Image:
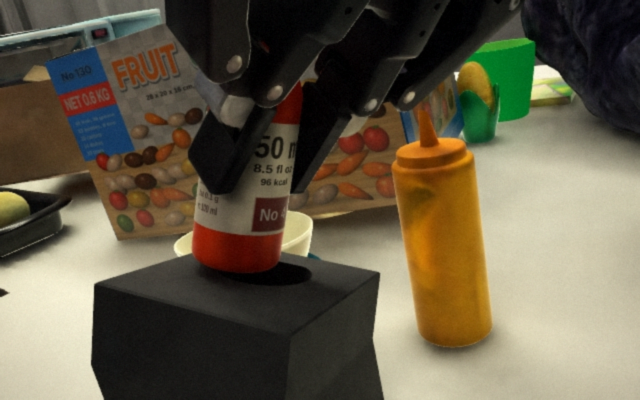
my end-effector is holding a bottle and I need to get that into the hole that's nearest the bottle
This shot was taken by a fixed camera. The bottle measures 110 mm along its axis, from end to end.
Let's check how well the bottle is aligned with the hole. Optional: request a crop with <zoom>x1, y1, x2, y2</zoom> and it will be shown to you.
<zoom>90, 70, 360, 340</zoom>
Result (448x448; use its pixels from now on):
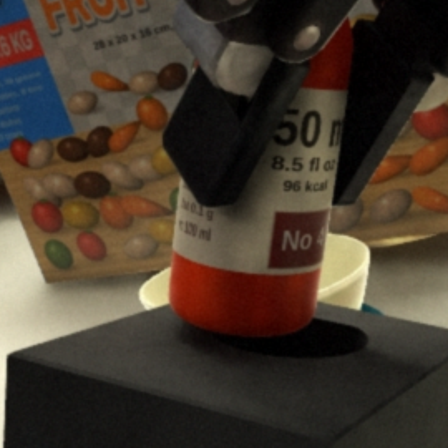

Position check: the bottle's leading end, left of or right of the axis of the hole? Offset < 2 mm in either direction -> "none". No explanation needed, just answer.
left

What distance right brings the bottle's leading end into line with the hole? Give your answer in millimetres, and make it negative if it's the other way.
11.2

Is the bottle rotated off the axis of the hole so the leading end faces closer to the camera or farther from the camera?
farther

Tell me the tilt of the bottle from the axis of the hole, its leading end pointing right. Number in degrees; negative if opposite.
-2
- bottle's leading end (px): [240, 316]
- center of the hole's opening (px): [290, 332]
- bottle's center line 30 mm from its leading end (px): [256, 185]
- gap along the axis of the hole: 3.1 mm
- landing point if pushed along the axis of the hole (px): [239, 330]
